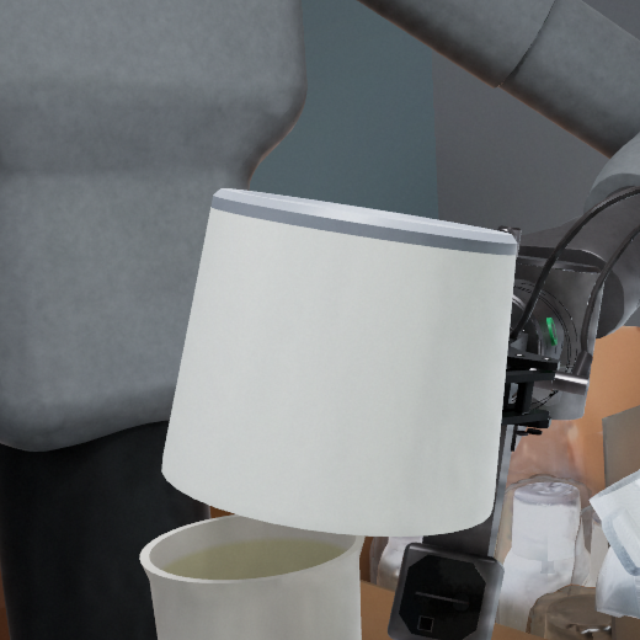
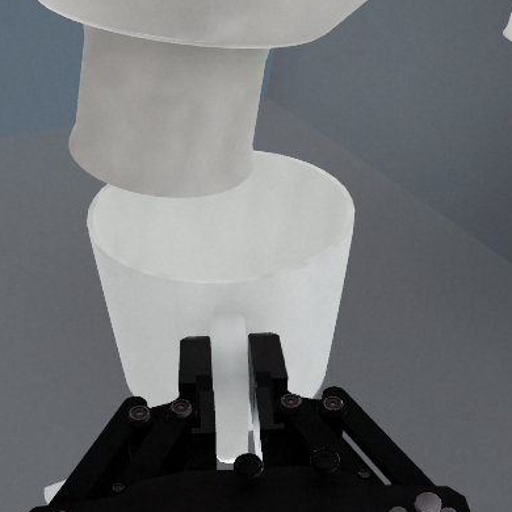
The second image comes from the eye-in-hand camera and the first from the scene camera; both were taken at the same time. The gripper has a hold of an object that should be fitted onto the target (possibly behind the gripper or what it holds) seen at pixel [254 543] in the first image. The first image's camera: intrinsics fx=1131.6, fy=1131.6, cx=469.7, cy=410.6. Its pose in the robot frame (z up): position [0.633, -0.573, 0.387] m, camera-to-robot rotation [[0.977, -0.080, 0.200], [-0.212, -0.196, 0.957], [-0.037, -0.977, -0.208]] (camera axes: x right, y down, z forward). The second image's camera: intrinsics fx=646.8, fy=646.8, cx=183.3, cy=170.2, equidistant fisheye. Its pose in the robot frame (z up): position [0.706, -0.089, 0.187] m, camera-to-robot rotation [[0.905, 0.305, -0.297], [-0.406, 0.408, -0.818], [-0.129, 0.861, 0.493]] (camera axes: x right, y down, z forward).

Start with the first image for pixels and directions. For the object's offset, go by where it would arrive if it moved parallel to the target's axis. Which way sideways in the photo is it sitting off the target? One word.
right
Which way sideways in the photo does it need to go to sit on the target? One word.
left
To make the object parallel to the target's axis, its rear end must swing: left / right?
Left
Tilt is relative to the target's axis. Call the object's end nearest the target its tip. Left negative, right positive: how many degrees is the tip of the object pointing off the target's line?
-11°
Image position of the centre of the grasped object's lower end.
[330, 482]
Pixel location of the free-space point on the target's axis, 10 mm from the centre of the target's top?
[251, 509]
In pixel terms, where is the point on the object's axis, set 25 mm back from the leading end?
[342, 395]
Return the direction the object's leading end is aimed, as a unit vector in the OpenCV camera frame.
[-0.16, 0.97, 0.18]
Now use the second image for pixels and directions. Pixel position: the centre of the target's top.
[162, 147]
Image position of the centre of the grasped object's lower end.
[220, 204]
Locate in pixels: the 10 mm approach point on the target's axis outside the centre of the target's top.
[158, 173]
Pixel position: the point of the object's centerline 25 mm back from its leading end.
[222, 265]
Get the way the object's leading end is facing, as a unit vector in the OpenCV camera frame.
[-0.06, -0.90, -0.44]
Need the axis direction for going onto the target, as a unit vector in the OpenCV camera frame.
[0.13, -0.86, -0.49]
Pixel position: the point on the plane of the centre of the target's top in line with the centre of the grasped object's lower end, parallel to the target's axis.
[228, 161]
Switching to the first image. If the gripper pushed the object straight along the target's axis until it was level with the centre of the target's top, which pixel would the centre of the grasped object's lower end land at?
[334, 540]
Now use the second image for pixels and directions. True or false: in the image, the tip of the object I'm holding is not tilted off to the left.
False
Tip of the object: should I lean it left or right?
Right.
